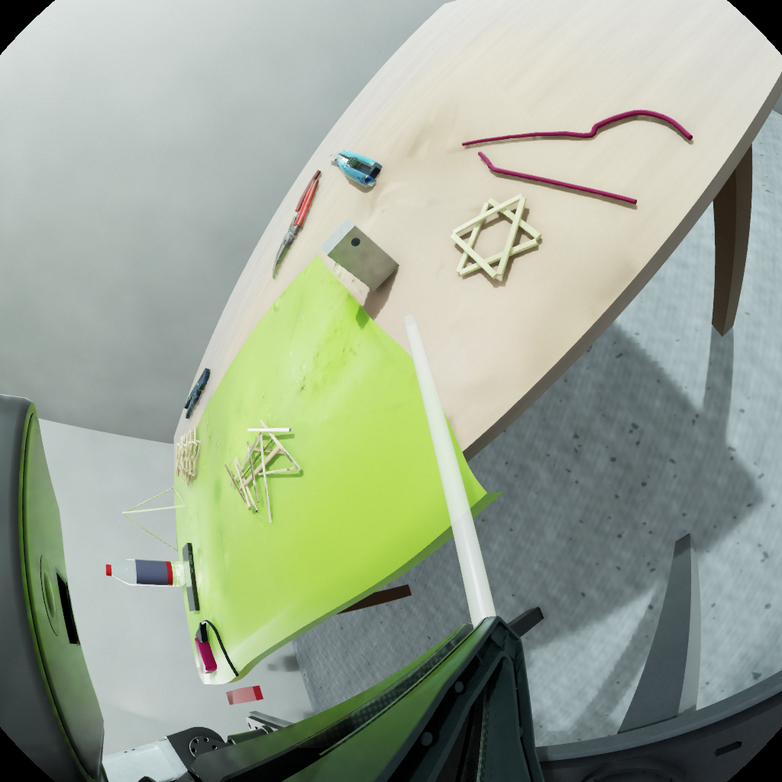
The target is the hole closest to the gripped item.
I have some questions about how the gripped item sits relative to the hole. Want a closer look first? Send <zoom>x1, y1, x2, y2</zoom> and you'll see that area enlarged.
<zoom>290, 220, 460, 390</zoom>
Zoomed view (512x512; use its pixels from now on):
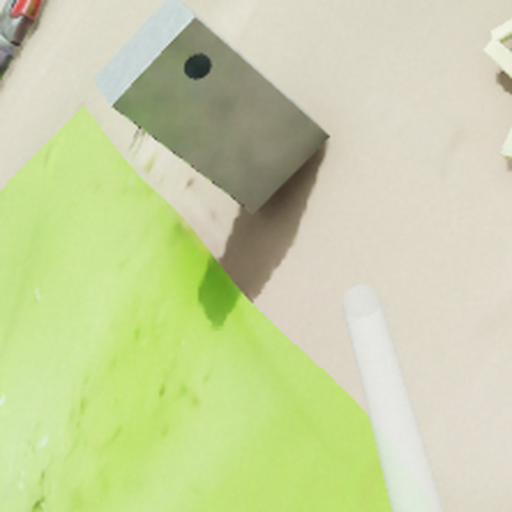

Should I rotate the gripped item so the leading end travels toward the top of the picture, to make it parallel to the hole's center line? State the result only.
Yes

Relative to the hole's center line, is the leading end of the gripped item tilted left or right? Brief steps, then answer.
Leading end at [360, 301]
30 mm back along its center line: [388, 401]
If it were straight, that would be at [436, 401]
The difference has a component of 47.3 px left
At about 5.63 px/mm, that's 47.3 / 5.63 = 8.4 mm
Its tail end leans asin(8.4 / 30) = 16° that way, so its leading end points right
Answer: Right

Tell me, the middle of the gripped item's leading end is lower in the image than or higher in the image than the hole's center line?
Higher
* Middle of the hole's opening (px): [197, 66]
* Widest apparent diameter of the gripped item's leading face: 40 px
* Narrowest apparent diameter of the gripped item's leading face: 32 px
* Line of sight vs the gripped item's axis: 34°
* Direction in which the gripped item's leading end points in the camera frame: [-0.11, -0.69, 0.71]
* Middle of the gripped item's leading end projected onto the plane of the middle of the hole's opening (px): [163, 54]
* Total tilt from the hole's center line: 17°
